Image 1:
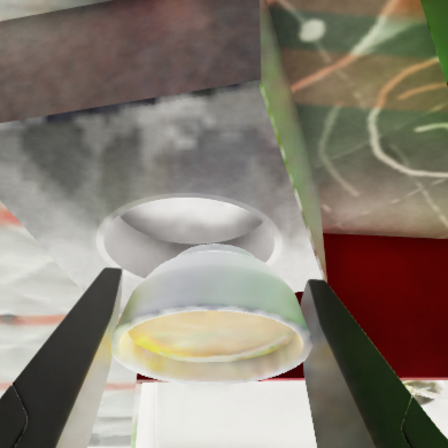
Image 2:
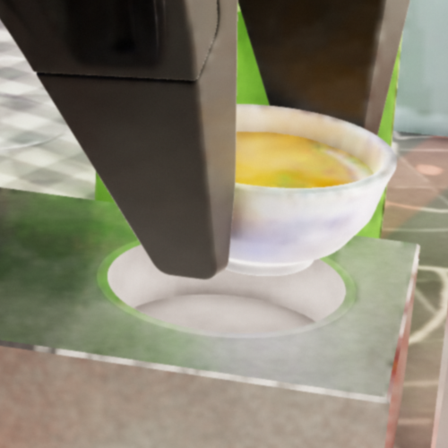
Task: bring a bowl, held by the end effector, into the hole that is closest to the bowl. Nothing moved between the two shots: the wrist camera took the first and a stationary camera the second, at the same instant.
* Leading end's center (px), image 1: (215, 264)
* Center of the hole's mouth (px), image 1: (190, 245)
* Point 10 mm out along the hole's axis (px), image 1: (187, 287)
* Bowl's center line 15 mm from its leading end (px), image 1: (212, 331)
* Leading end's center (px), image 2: (256, 252)
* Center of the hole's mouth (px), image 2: (227, 280)
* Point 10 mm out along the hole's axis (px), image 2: (231, 222)
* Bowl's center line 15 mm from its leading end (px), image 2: (265, 167)
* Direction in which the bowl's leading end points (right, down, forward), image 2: [-0.09, 0.94, 0.34]
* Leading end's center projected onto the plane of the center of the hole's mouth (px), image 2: (255, 271)
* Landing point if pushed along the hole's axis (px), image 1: (216, 250)

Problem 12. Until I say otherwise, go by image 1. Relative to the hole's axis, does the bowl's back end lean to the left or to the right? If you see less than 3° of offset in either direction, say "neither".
neither

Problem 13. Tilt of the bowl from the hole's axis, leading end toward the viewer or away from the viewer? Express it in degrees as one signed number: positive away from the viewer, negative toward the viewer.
-0.9

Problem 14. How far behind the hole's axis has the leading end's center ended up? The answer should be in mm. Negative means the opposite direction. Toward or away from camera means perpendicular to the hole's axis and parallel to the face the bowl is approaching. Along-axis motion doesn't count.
2.0

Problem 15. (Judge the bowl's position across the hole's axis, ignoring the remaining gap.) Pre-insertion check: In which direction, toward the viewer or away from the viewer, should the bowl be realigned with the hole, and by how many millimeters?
Toward the viewer, 2.0 mm

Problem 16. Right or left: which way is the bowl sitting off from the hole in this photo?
right

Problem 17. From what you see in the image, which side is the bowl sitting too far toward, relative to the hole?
The right
